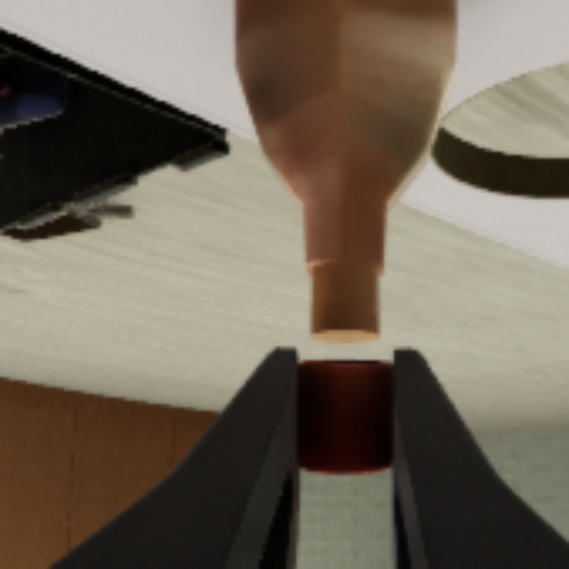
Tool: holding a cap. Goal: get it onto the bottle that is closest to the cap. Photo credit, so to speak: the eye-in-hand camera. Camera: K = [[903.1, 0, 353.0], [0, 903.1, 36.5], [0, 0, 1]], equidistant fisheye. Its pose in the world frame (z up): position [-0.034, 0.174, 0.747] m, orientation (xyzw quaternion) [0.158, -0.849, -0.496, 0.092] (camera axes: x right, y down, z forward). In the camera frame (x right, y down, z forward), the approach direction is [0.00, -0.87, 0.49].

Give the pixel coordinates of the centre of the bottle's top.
(345, 337)
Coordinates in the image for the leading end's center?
(345, 361)
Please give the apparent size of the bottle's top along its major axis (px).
70
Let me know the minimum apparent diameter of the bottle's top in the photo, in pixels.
12
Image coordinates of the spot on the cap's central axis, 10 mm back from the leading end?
(345, 441)
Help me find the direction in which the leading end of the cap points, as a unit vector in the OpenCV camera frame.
[0.00, -0.95, 0.31]
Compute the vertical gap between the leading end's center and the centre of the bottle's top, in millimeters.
4.9
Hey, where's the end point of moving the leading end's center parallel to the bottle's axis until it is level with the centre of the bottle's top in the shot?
(345, 322)
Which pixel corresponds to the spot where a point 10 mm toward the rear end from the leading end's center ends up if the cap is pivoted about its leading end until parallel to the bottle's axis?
(345, 442)
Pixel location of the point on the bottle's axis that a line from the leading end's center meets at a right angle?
(345, 372)
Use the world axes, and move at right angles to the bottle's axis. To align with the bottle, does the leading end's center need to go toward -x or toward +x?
-x
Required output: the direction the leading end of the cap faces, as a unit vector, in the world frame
[0.07, -0.19, -0.98]
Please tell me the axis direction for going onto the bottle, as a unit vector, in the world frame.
[0.00, 0.00, -1.00]
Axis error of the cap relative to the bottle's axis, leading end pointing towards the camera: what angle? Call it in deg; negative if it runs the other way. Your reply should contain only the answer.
11.6
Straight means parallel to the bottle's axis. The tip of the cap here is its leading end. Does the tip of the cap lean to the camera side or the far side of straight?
It leans to the camera side, by 11.6°.
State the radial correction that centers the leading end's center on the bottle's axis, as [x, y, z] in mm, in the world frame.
[-3.4, 9.2, 0.0]
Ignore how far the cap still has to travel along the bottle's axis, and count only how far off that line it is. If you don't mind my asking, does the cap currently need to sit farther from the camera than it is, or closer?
farther
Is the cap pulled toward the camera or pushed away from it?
pulled
